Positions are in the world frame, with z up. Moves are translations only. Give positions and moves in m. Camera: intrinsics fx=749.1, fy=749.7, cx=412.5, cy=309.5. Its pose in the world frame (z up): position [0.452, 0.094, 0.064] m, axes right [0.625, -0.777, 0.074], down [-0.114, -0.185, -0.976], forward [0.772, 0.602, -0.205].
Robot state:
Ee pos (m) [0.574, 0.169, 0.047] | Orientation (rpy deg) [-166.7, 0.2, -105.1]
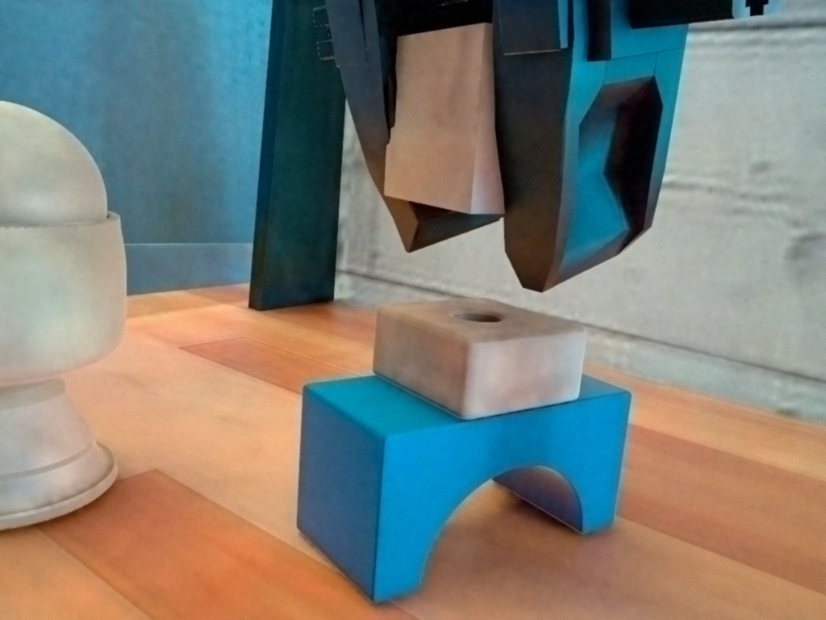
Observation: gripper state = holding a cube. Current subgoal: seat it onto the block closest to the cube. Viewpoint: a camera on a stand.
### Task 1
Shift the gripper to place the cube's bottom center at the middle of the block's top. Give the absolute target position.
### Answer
[0.574, 0.169, 0.026]
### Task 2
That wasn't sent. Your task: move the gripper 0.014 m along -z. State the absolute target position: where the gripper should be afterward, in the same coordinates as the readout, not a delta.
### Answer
[0.574, 0.169, 0.033]
